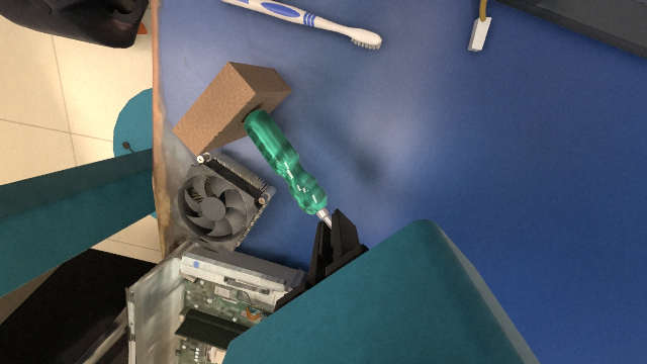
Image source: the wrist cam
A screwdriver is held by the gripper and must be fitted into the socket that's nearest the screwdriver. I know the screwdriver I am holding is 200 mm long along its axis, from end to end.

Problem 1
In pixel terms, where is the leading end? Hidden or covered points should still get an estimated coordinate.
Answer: [252, 116]
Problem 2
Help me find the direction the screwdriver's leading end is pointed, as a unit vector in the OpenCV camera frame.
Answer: [-0.60, -0.79, 0.08]
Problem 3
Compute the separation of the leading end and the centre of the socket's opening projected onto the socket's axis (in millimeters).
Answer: 1.9 mm
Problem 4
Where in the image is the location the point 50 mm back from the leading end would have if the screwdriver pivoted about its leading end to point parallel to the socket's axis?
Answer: [291, 161]
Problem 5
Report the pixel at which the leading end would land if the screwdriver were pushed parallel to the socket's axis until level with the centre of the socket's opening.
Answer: [250, 114]
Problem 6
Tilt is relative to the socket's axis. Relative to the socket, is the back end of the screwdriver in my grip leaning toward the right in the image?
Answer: No
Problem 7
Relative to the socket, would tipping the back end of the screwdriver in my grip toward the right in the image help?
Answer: Yes
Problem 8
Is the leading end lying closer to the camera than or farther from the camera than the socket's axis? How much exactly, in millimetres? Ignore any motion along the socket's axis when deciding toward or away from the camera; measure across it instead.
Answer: Hard to tell from this view: somewhere between 8.0 mm closer and 8.0 mm farther. I'd look again from closer, or from another side.
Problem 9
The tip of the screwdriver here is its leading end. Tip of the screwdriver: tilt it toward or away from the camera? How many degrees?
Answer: Toward, 13.7°
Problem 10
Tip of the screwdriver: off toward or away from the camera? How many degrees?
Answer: Away, 13.7°
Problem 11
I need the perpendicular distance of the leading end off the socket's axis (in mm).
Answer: 3.2 mm
